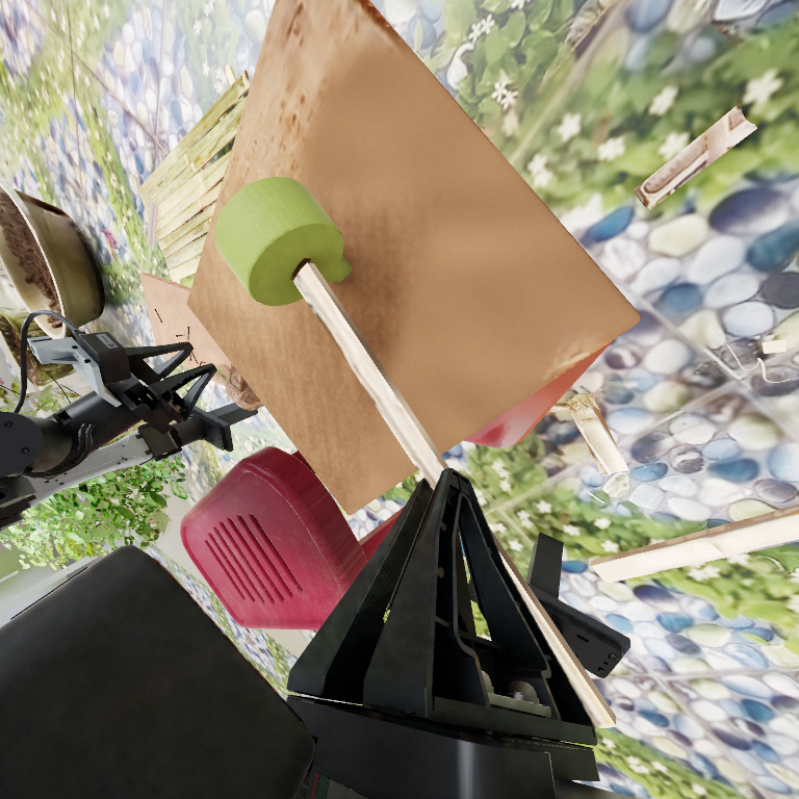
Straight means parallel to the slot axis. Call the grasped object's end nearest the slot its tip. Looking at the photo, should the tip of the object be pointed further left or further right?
It should be pointed further left.
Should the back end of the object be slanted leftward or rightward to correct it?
It should be slanted rightward.
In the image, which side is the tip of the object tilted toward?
Right
